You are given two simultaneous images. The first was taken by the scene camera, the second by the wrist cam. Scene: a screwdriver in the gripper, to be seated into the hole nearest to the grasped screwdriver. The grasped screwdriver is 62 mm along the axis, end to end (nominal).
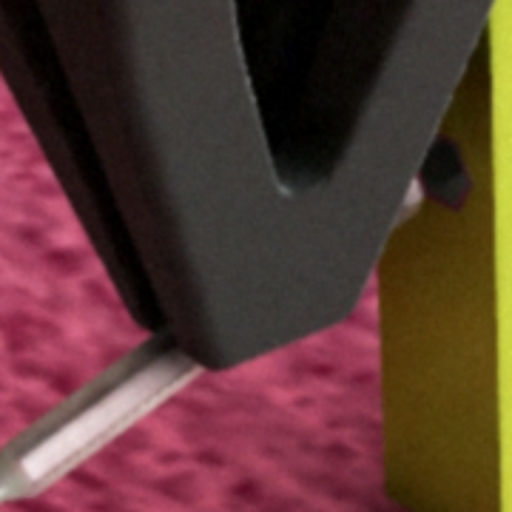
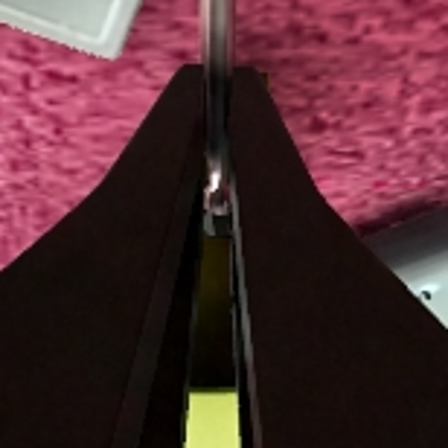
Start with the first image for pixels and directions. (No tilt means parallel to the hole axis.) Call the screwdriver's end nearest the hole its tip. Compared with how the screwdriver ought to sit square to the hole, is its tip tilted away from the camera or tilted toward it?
Toward it
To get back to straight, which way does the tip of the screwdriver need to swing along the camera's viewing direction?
Away from the camera
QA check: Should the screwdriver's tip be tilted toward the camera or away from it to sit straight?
The tip should be tilted 12° away from the camera.
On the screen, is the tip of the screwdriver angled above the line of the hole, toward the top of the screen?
Yes
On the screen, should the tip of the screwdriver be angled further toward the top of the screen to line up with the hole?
No
